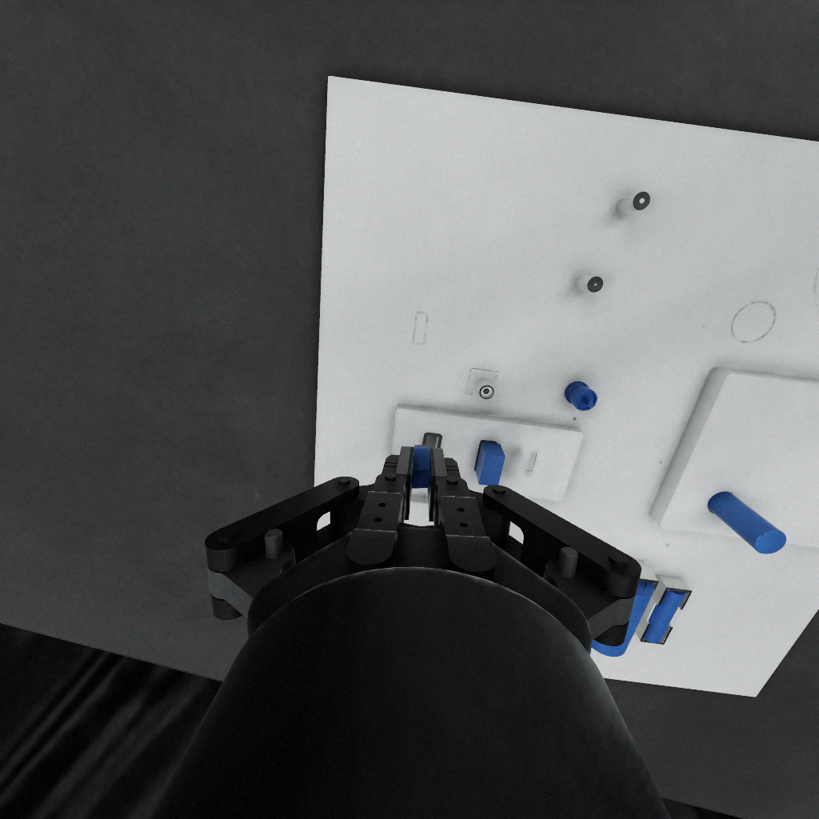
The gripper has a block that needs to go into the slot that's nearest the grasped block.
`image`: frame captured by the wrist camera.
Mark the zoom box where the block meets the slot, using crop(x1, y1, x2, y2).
crop(370, 370, 500, 500)
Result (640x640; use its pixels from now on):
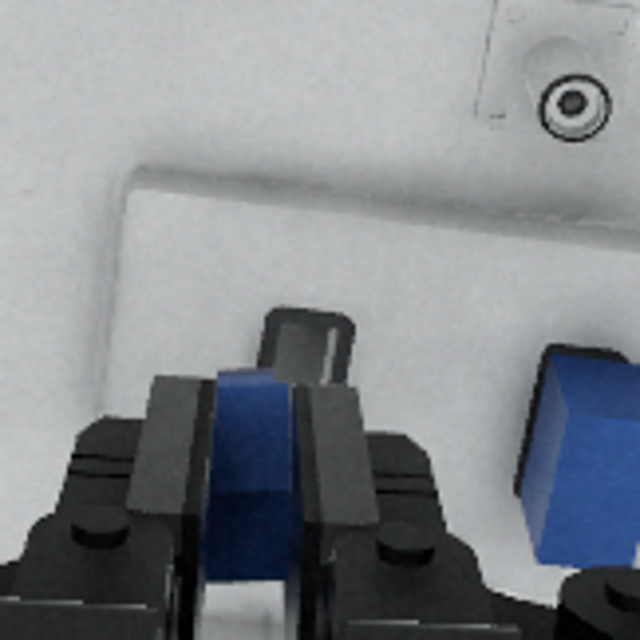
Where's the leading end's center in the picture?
[249, 443]
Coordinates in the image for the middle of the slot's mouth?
[298, 393]
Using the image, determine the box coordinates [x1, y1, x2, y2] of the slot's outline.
[259, 321, 339, 462]
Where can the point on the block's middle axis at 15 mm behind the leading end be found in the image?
[248, 493]
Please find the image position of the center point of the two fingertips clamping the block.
[249, 492]
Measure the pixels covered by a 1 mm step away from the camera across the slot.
7.0
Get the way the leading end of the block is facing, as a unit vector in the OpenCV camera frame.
[0.03, -0.22, 0.98]
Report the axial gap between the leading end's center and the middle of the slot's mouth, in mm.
27.4
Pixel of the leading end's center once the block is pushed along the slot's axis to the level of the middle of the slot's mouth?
[252, 337]
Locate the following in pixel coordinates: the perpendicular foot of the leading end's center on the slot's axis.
[301, 503]
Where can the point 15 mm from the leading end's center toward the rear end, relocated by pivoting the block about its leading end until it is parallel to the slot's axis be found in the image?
[247, 512]
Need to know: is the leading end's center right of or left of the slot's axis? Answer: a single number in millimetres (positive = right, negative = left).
-5.9
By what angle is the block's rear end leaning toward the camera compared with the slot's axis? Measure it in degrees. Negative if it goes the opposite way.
8.7
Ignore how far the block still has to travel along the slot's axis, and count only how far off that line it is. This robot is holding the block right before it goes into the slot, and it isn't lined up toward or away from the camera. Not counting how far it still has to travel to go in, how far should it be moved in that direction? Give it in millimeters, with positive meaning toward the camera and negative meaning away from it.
-7.8 mm
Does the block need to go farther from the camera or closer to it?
Farther from the camera, by 7.8 mm.
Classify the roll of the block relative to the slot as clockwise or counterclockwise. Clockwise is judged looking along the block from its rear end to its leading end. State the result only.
counterclockwise
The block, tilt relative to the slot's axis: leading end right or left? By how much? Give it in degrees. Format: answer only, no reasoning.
0.5 degrees left
